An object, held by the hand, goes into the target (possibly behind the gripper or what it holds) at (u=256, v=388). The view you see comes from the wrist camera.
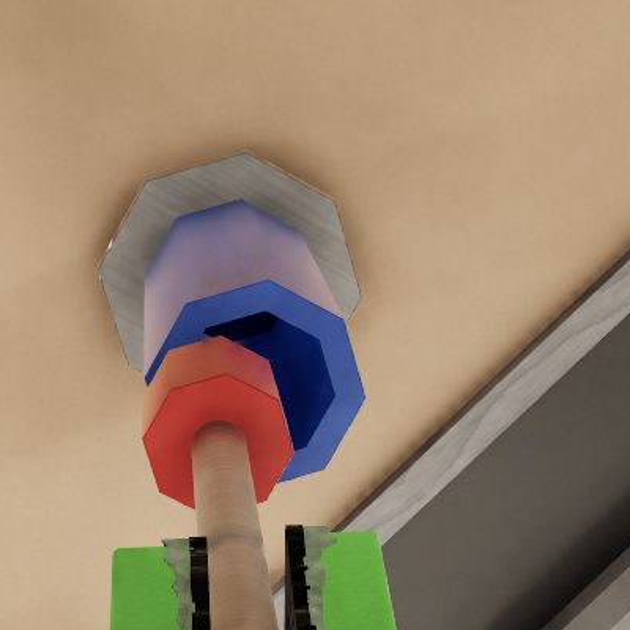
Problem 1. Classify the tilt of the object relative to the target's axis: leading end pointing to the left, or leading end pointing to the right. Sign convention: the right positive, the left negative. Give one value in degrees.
0.3
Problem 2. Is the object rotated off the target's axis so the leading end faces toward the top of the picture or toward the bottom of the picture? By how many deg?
up, 0.5°
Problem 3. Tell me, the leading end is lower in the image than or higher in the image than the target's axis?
higher
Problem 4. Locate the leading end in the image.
(213, 402)
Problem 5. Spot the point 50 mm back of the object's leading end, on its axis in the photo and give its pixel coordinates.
(228, 522)
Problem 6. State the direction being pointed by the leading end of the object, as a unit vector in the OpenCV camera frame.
[-0.14, -0.25, 0.96]
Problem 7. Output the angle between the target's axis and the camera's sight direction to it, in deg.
15.0°
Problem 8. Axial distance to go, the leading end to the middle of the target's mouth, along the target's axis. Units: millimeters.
Hard to tell from nearly end-on: about 0 to 25 mm. A side view would help.
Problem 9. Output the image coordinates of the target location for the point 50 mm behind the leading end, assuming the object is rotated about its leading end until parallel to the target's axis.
(229, 518)
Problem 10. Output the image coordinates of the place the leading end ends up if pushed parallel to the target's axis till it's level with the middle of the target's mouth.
(210, 383)
